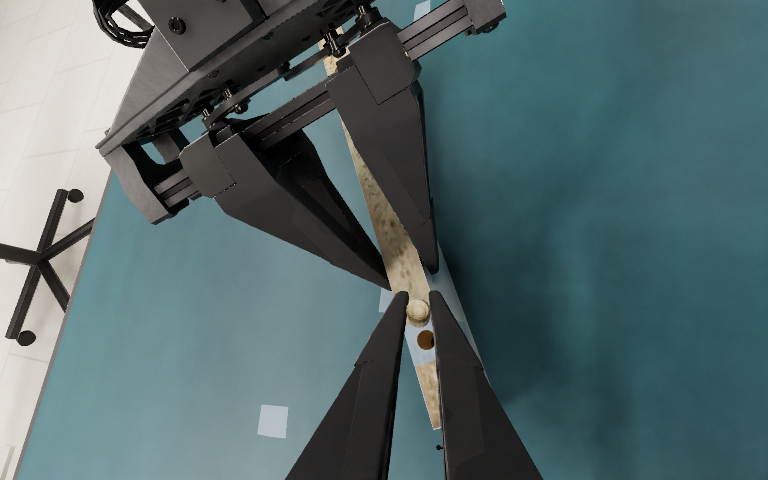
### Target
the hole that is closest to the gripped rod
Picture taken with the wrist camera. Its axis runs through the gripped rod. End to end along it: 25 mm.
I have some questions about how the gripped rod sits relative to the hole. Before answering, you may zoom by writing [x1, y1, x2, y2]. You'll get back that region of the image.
[350, 260, 460, 370]
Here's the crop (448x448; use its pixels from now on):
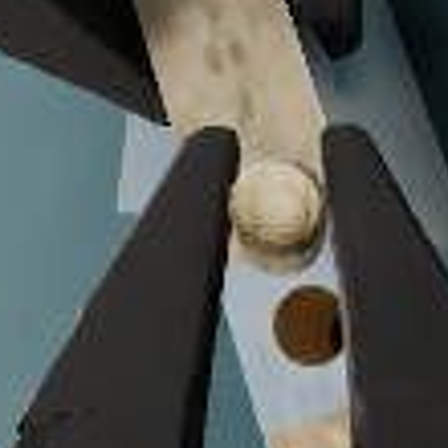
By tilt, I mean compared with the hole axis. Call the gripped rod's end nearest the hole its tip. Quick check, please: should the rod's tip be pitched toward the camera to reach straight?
Yes
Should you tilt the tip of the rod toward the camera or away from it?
toward
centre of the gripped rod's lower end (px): (281, 234)
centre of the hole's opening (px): (311, 325)
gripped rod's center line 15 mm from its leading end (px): (279, 217)
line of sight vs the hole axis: 19°
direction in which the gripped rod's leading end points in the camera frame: [0.09, 0.27, 0.96]
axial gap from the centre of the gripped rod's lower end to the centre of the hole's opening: 0.0150 m
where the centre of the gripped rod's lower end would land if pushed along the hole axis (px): (332, 252)
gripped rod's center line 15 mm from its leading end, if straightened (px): (221, 213)
